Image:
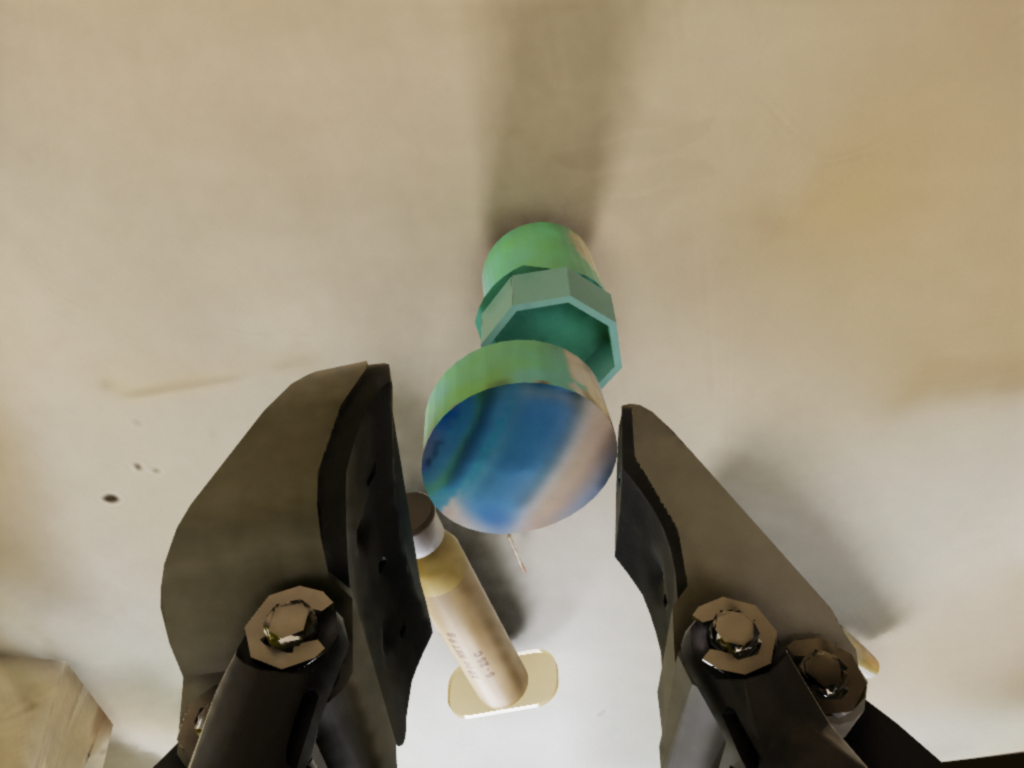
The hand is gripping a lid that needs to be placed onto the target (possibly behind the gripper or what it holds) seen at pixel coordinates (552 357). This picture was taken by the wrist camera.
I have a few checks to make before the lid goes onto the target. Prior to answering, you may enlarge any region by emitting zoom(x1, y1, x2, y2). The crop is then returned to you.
zoom(280, 230, 650, 600)
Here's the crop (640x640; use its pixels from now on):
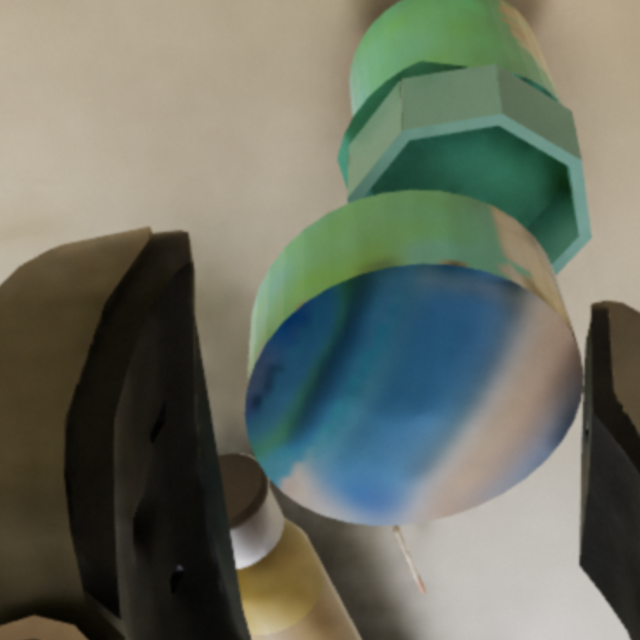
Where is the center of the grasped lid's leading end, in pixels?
(403, 325)
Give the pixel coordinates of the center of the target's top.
(470, 220)
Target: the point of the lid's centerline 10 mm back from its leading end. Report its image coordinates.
(406, 387)
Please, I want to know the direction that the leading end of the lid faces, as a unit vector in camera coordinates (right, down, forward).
[-0.02, -0.56, 0.83]
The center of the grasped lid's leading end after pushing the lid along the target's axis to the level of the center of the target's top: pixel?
(400, 208)
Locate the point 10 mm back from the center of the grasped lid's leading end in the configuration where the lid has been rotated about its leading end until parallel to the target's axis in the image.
(405, 395)
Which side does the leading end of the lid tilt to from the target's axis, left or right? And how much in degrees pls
1° left
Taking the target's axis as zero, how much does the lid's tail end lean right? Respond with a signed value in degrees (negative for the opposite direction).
1
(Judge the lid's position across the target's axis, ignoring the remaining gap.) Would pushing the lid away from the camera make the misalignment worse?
No
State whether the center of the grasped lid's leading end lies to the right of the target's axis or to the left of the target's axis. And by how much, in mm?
7.8 mm left
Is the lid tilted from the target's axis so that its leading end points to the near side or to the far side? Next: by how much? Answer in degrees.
6° to the far side
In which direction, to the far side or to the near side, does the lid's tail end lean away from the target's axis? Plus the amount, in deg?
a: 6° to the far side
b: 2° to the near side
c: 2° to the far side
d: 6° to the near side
d
